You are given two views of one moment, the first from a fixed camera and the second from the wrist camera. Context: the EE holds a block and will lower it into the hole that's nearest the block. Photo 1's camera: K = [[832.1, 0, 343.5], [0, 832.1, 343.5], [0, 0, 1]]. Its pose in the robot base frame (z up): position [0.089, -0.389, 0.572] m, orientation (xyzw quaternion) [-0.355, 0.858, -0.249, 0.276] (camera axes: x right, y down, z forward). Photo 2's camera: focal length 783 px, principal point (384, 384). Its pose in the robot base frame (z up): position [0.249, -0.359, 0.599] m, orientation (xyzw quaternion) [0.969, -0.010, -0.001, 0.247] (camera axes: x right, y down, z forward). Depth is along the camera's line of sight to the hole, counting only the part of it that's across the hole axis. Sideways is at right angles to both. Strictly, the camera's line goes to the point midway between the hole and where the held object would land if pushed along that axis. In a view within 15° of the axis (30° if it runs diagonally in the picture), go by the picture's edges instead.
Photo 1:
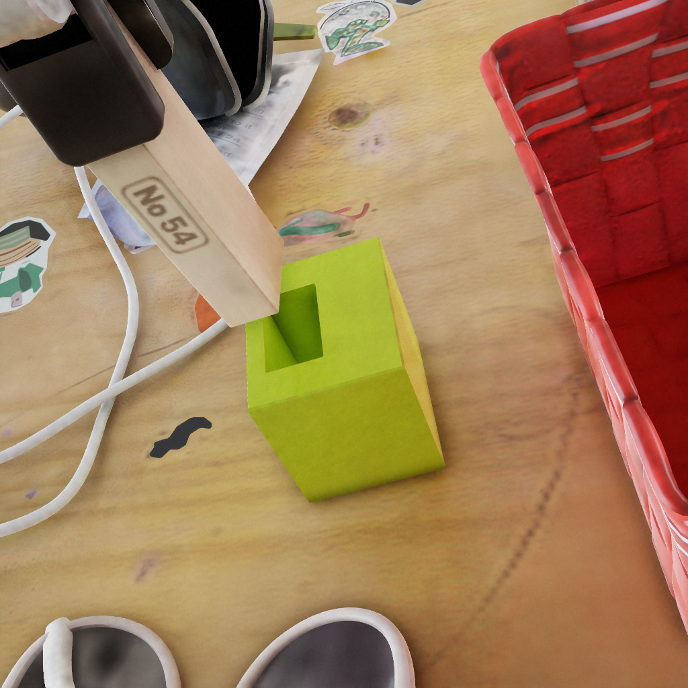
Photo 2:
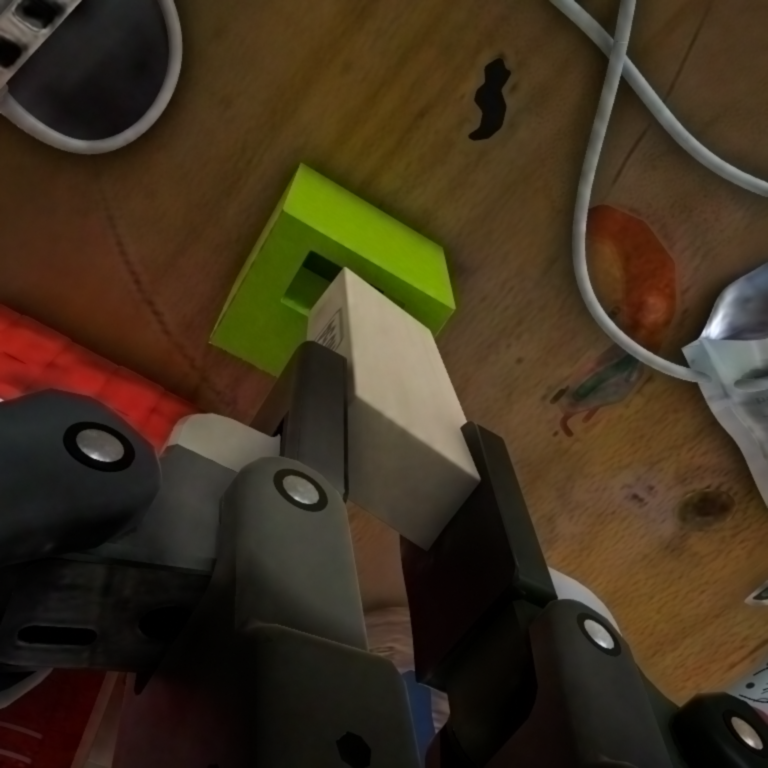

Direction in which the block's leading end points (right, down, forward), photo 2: [-0.07, -0.37, 0.93]
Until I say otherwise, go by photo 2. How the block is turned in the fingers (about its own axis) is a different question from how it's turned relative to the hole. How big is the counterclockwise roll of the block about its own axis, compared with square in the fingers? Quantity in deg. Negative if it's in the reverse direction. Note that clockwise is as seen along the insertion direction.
-7
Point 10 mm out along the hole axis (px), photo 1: (277, 300)
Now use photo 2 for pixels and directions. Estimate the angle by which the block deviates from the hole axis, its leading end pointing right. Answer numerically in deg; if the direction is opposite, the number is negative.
-3
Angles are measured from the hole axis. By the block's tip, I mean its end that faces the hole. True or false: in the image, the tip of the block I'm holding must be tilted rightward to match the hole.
True
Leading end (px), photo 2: (370, 321)
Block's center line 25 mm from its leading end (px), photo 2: (376, 358)
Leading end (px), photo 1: (258, 283)
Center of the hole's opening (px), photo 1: (291, 326)
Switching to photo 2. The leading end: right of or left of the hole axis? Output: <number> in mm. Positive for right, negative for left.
+6.6
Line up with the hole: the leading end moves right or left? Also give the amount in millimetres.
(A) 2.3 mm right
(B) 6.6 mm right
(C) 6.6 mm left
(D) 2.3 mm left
C
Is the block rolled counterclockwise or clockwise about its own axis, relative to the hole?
Clockwise
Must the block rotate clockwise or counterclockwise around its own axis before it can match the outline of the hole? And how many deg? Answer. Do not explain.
7° counterclockwise
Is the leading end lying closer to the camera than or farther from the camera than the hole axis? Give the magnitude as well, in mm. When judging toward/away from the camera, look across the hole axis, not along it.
1.1 mm closer
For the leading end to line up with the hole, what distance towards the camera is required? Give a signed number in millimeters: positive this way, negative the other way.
-1.1
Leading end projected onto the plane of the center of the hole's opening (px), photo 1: (275, 315)
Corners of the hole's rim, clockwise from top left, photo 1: (261, 299), (315, 283), (323, 356), (265, 373)
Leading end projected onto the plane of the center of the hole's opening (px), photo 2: (370, 300)
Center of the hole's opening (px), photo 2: (343, 302)
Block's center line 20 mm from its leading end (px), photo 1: (215, 230)
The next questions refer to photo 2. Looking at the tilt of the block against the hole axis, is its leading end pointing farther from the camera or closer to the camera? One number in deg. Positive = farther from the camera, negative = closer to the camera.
+7
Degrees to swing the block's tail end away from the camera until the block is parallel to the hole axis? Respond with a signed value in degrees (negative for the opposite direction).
+7
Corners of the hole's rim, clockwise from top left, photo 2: (310, 249), (406, 304), (373, 352), (279, 301)
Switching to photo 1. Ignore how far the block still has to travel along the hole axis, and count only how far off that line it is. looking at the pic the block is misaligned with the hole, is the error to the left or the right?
to the left
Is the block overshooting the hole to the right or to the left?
left
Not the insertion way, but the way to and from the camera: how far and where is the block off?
6.3 mm too far from the camera
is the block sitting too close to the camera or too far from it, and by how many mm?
too far from the camera, 6.3 mm
